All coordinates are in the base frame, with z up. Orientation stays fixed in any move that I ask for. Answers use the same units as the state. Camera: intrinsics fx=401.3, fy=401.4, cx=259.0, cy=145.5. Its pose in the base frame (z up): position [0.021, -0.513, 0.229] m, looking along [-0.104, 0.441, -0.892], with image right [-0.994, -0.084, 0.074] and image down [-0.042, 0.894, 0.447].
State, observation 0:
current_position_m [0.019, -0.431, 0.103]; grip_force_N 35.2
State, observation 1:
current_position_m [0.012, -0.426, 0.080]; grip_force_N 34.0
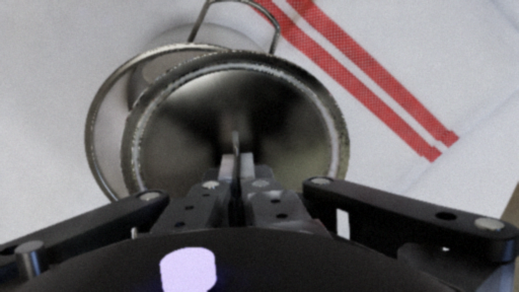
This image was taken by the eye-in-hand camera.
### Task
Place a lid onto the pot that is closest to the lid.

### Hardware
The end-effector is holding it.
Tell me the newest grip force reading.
34.0 N
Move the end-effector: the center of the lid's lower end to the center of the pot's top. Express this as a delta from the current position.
[0.018, -0.003, -0.002]
